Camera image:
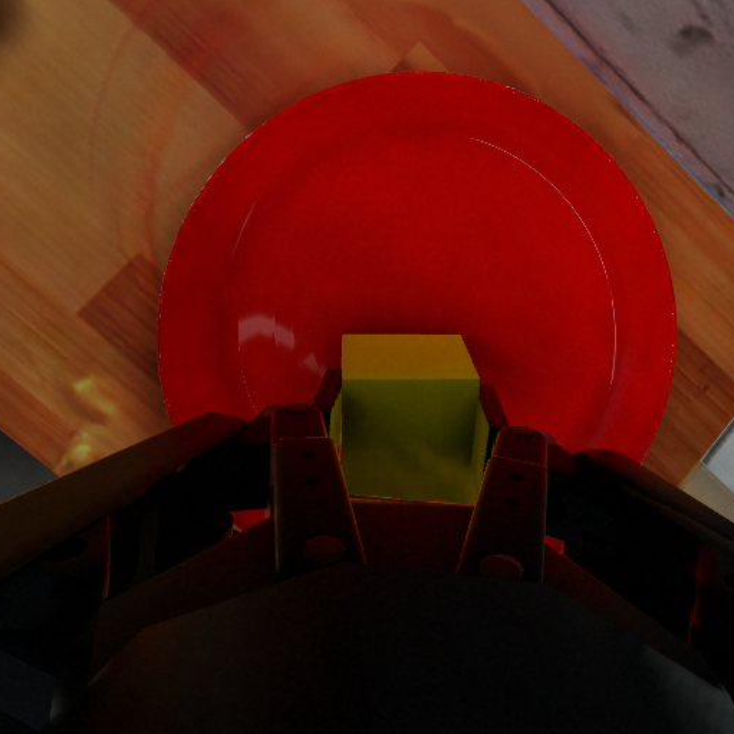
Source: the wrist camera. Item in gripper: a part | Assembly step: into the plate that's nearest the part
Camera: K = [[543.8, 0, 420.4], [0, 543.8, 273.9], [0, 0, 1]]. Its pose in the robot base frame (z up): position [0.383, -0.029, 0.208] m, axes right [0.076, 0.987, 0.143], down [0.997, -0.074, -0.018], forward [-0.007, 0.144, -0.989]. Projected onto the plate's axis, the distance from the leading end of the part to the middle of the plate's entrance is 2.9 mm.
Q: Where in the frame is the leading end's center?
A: (401, 392)
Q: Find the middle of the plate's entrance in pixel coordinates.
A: (435, 330)
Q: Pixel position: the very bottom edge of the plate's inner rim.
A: (435, 590)
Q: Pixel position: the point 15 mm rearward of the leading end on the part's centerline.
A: (406, 404)
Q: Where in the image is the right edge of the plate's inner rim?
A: (672, 327)
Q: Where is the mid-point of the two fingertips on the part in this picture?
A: (408, 404)
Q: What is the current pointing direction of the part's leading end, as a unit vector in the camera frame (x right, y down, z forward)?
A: [-0.15, -0.03, 0.99]
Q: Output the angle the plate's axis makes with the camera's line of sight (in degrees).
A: 11
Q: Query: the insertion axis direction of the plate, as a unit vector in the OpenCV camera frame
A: [-0.14, 0.02, 0.99]
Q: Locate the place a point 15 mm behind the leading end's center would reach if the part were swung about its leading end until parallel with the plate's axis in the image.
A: (406, 402)
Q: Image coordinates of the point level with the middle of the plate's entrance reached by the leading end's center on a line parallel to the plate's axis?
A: (400, 390)
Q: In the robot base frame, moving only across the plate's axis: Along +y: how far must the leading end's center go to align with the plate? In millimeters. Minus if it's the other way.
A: +13.8
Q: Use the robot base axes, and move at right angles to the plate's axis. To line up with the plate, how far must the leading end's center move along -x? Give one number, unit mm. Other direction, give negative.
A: +19.5
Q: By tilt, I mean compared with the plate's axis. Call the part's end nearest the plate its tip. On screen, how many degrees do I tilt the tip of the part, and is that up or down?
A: 3°, down
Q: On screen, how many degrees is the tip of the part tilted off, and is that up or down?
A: 3°, up
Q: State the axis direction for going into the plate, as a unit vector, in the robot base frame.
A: [0.00, 0.00, -1.00]
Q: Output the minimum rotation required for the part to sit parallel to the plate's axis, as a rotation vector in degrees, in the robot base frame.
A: [0, -3, 0]
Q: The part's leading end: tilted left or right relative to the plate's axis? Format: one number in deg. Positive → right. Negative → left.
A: -1
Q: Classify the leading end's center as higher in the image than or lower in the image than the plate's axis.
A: Lower
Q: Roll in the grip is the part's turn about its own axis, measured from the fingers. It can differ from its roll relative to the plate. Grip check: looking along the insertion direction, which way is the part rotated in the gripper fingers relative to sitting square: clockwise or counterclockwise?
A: Counterclockwise
